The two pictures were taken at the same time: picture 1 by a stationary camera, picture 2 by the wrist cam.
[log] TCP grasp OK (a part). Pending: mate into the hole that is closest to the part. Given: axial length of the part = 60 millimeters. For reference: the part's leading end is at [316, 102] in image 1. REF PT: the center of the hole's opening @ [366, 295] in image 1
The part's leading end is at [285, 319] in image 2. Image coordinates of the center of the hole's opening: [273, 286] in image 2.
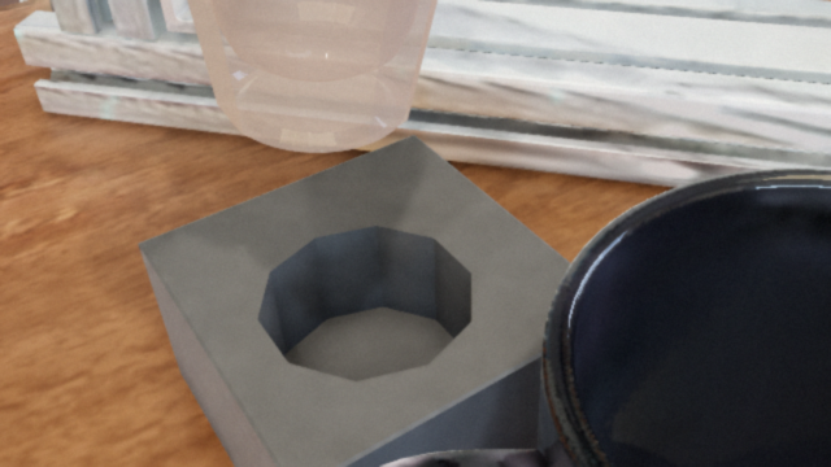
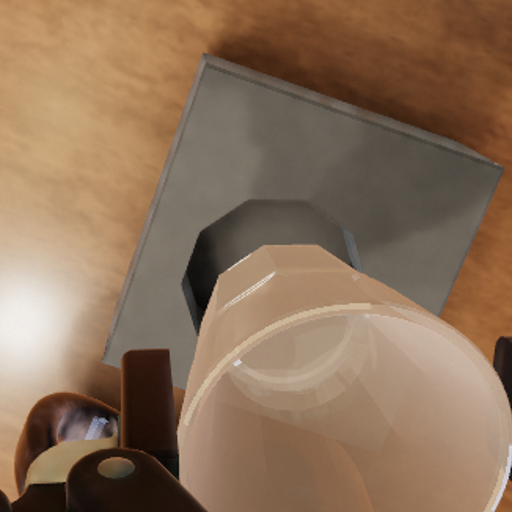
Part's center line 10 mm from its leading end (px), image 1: [316, 53]
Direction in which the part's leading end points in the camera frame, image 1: [-0.07, 0.77, 0.64]
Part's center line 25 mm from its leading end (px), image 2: [306, 369]
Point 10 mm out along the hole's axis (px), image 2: [277, 297]
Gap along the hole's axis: 4.8 cm
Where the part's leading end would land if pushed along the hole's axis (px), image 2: [268, 262]
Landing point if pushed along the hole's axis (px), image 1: [340, 287]

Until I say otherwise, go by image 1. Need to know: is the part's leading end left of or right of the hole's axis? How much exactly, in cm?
0.6 cm left

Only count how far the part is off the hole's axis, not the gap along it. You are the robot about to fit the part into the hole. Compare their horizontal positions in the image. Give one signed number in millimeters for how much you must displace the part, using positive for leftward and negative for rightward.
-6 mm

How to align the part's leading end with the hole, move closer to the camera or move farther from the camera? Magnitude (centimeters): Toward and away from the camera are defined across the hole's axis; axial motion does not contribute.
0.4 cm closer

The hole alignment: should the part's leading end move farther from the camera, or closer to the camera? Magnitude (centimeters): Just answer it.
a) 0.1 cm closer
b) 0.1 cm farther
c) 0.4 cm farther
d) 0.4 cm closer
d

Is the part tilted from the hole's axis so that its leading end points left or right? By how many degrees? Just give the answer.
6° left

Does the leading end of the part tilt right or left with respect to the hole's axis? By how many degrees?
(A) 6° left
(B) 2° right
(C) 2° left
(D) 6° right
A
